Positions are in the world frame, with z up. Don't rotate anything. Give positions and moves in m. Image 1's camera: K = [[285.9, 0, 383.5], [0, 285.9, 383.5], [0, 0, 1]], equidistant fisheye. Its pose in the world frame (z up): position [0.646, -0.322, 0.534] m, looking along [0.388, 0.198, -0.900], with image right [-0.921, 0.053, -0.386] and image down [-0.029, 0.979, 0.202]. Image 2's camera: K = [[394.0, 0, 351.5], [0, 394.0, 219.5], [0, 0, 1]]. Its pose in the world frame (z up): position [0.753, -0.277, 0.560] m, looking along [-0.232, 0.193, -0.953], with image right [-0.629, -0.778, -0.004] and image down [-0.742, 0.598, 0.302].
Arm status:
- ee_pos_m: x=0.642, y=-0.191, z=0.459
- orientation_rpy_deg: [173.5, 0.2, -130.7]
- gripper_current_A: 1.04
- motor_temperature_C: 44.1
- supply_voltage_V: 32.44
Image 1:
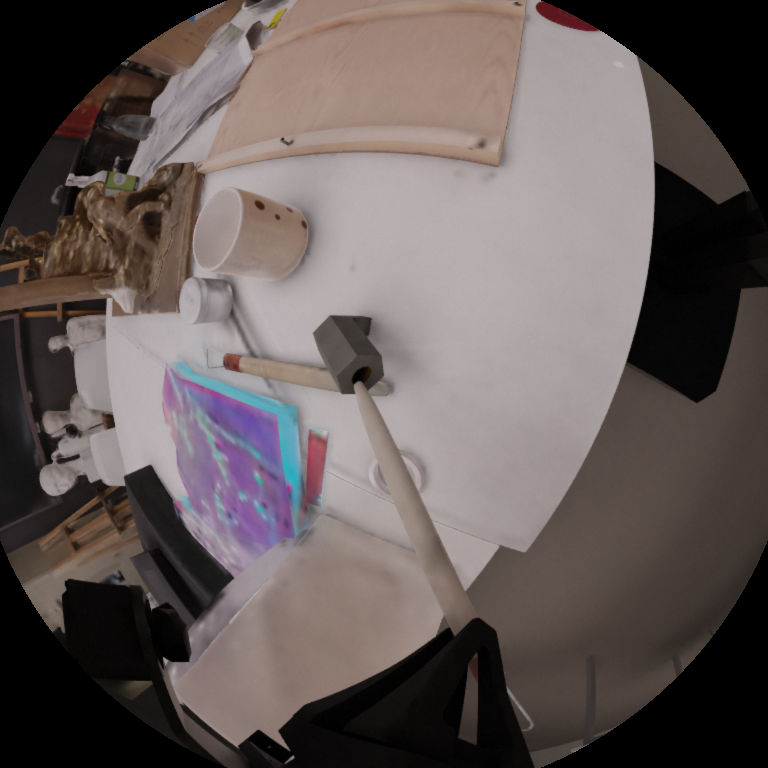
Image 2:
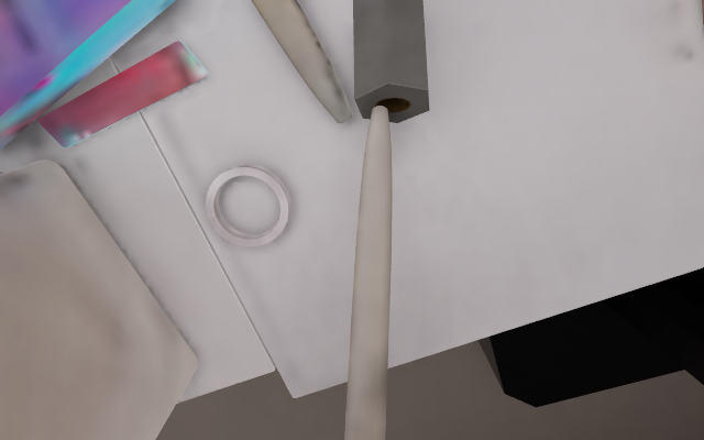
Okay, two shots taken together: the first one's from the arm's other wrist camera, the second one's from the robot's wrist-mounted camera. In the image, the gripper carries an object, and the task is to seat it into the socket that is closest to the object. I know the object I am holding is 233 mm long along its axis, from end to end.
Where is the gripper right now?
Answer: x=0.642, y=-0.191, z=0.459

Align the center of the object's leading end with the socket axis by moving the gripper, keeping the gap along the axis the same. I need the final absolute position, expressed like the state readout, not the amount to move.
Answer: x=0.638, y=-0.196, z=0.459

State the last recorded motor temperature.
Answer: 44.1 C
